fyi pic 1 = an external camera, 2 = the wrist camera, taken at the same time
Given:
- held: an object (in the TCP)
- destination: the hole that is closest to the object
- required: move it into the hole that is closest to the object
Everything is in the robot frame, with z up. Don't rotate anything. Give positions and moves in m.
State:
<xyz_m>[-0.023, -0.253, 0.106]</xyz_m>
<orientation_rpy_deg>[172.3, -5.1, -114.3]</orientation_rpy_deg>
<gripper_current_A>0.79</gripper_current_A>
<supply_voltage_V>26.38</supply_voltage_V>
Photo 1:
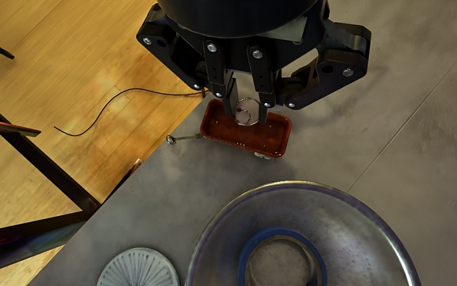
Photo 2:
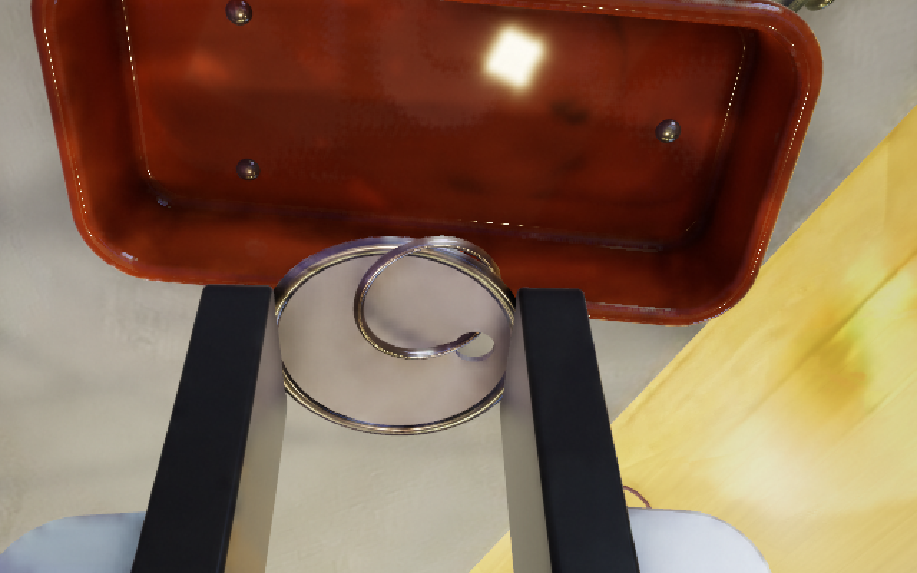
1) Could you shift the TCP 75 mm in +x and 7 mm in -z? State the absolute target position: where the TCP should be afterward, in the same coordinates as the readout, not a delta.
[0.052, -0.253, 0.099]
